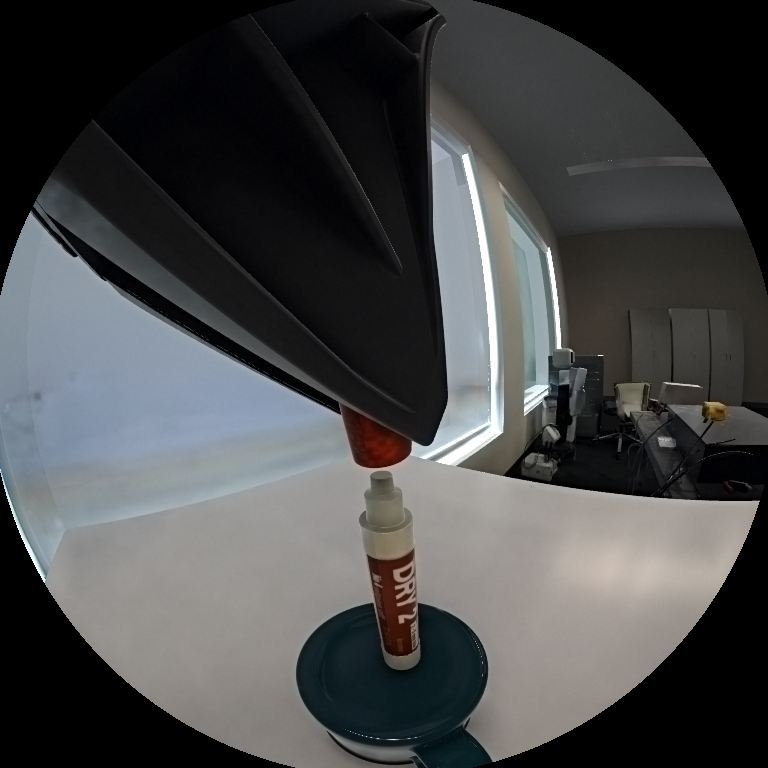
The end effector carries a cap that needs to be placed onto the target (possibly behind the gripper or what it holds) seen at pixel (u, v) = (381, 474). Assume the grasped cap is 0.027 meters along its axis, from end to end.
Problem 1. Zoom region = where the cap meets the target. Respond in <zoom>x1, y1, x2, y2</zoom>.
<zoom>260, 370, 450, 560</zoom>
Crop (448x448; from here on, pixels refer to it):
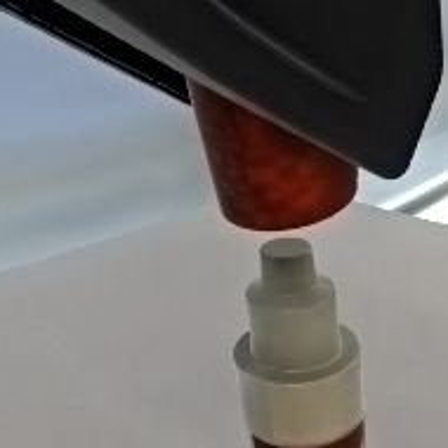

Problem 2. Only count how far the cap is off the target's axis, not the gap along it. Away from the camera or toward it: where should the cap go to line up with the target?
Away from it

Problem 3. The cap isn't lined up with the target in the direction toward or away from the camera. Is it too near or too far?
Too near

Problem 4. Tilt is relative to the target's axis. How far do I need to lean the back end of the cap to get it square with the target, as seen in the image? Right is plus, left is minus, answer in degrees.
6°

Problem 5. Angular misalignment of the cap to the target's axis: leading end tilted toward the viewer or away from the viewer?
away

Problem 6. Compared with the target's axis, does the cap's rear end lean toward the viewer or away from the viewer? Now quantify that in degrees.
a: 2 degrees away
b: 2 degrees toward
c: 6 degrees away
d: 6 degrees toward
d
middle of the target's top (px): (285, 246)
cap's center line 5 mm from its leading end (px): (281, 152)
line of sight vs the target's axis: 65 degrees
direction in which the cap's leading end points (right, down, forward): [0.16, 0.97, 0.20]
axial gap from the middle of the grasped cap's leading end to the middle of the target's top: 11.0 mm
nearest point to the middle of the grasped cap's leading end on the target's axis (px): (280, 164)
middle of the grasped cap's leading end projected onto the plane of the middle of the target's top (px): (295, 289)
